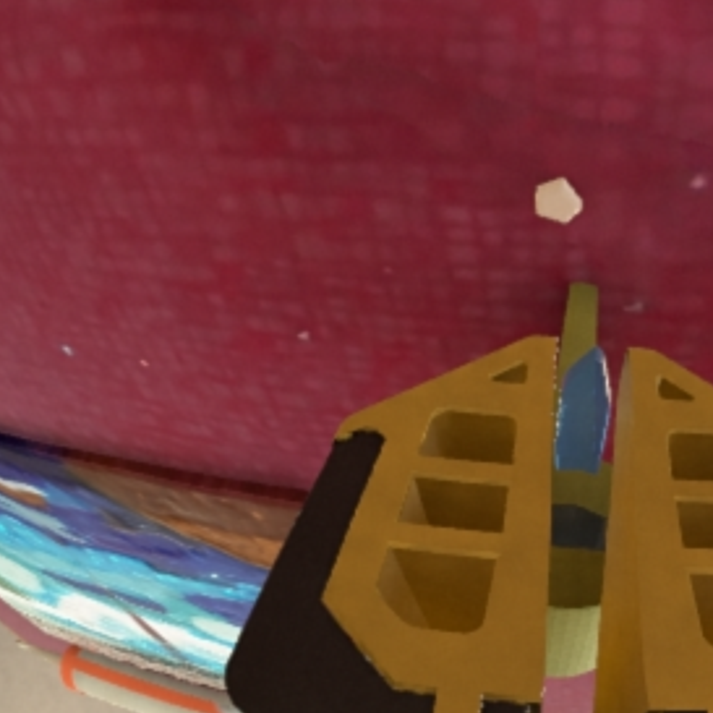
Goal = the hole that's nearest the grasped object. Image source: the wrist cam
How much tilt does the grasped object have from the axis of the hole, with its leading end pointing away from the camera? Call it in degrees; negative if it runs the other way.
2
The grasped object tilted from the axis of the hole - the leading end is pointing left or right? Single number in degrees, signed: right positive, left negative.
1
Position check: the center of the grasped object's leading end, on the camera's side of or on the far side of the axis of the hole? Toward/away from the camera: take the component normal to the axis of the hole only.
far side
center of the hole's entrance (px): (567, 525)
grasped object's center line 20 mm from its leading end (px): (585, 401)
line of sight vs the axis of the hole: 29°
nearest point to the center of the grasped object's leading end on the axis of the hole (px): (570, 508)
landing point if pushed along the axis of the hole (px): (574, 484)
